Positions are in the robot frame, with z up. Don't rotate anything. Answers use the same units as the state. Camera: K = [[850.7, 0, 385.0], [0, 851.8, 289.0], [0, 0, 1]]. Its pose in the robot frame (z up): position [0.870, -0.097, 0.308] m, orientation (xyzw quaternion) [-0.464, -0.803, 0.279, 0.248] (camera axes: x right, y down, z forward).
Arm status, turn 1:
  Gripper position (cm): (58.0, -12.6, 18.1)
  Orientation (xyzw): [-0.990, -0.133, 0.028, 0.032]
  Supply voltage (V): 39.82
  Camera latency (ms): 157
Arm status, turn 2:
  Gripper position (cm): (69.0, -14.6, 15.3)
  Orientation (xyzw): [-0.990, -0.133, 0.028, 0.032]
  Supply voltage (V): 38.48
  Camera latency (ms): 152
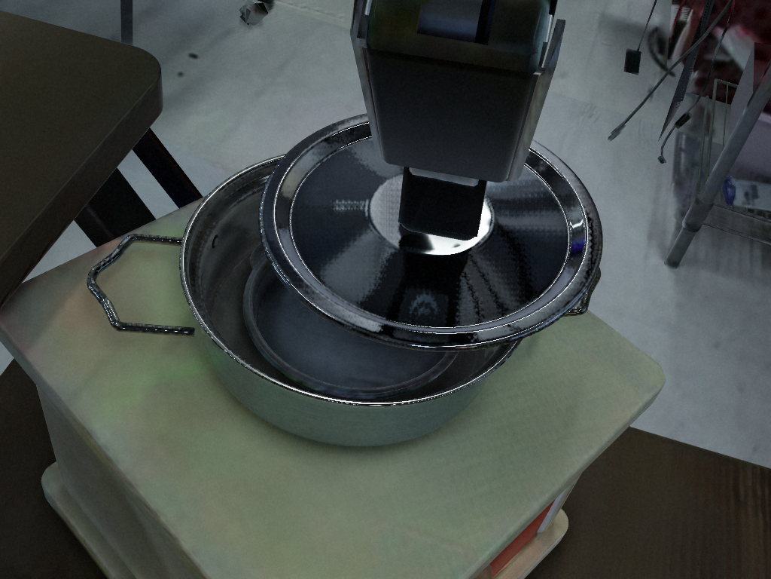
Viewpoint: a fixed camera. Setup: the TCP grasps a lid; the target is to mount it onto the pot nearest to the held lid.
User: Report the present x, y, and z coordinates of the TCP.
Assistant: (69.0, -14.6, 15.3)

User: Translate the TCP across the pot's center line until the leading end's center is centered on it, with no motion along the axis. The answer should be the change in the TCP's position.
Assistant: (2.1, -1.1, 0.0)

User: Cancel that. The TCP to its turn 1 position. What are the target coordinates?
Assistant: (58.0, -12.6, 18.1)
